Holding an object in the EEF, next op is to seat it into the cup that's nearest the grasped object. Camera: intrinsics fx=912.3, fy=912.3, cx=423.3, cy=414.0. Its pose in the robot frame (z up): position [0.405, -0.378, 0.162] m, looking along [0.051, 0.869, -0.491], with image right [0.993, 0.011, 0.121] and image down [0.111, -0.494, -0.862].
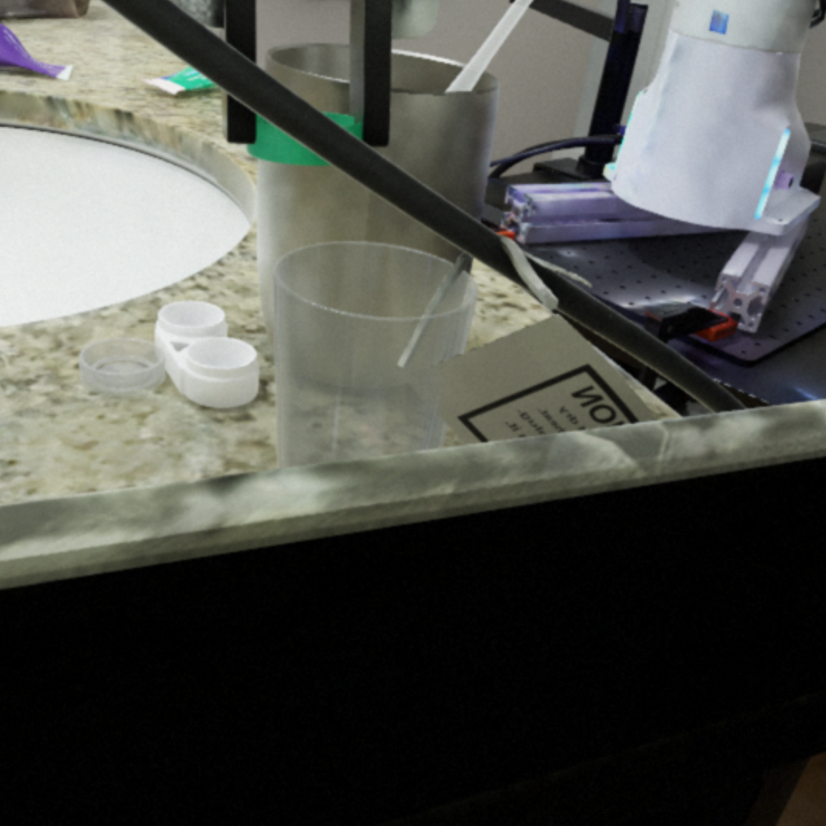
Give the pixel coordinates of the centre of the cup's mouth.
[376, 276]
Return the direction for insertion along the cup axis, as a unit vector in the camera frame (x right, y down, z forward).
[-0.12, 0.86, 0.49]
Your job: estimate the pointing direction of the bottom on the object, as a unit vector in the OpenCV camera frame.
[-0.06, 0.90, 0.43]
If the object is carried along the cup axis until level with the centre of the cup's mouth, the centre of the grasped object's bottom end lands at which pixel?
[300, 242]
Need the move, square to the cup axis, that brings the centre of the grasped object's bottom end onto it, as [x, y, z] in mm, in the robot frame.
[22.2, -18.3, 0.0]
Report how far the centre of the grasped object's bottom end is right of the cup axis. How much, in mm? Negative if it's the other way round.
-20.9
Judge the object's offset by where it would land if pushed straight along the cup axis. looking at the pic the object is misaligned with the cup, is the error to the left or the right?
to the left
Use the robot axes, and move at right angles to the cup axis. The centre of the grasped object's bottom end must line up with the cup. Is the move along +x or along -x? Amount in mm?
22.2 mm +x
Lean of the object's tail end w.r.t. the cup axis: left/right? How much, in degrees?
3 degrees left
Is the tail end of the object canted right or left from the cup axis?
Left
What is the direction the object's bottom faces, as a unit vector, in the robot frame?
[0.06, -0.08, -1.00]
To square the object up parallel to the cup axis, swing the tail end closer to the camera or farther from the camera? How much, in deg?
5 degrees closer
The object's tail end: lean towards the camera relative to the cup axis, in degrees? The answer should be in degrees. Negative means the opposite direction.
-5
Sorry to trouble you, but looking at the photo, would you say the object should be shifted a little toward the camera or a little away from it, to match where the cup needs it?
toward
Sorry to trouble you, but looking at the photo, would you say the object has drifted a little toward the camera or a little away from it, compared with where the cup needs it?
away
